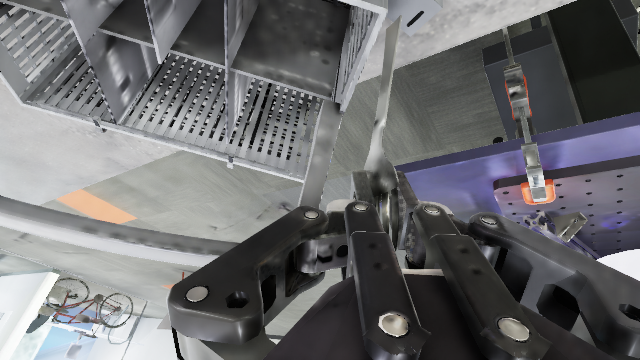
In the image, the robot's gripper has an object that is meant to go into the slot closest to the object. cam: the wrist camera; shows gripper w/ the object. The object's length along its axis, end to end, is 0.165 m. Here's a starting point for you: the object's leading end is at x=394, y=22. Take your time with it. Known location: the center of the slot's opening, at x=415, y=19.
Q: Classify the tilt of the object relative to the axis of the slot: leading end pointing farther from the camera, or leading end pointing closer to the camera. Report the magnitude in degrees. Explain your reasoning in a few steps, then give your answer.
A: If it were straight, the object would be seen about 32° from end-on
It's seen about 33° from end-on
Its back end leans 33 - 32 = 1° farther from the camera, so its leading end points closer to the camera
Answer: closer, 1°
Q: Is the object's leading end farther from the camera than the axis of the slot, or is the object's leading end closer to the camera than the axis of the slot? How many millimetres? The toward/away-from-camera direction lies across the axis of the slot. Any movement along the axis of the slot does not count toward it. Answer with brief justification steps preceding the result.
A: Leading end at x=394, y=22, slot at x=415, y=19
Gap along the axis ≈ 15.9 mm
Pushed straight in, it lands at x=395, y=9
Its miss has a component of 10.4 px closer to the camera
Scale that way ≈ 1.37 px/mm
Offset = 10.4 / 1.37 = 7.6 mm
Answer: closer, 7.6 mm
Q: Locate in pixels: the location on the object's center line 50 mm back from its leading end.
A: x=390, y=73
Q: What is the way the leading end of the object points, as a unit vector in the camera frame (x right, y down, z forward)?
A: [0.16, -0.84, 0.52]
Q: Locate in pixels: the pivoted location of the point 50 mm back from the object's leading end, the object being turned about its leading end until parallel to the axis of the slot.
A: x=389, y=71
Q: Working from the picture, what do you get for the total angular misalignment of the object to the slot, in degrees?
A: 2°
